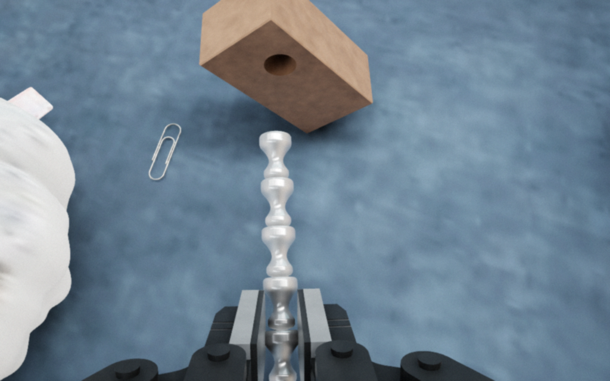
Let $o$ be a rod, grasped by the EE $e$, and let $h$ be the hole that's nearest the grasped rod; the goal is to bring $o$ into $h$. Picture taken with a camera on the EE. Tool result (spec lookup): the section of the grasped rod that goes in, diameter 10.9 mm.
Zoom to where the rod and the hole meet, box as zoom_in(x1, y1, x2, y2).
zoom_in(140, 0, 410, 270)
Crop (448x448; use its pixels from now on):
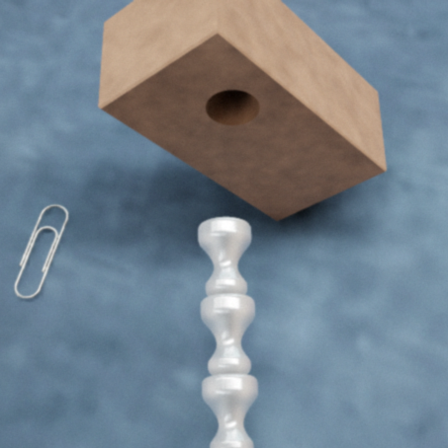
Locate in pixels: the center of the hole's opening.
(232,108)
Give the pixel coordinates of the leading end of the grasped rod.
(224,224)
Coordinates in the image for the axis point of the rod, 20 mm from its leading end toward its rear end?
(227,318)
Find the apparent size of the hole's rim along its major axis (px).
54
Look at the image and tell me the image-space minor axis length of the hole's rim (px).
35
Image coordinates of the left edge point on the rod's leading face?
(197,225)
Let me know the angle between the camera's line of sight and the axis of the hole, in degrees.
50
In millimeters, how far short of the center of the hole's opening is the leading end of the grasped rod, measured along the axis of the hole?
26.6 mm
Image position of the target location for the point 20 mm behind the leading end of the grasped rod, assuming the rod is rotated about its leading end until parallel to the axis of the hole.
(225,312)
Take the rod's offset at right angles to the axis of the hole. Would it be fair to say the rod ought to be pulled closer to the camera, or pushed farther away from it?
pulled
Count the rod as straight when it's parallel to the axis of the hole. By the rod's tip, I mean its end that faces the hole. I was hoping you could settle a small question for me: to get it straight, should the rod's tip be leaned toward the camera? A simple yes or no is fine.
No
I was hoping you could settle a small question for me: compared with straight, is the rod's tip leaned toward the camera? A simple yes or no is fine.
Yes
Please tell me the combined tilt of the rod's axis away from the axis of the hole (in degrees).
11
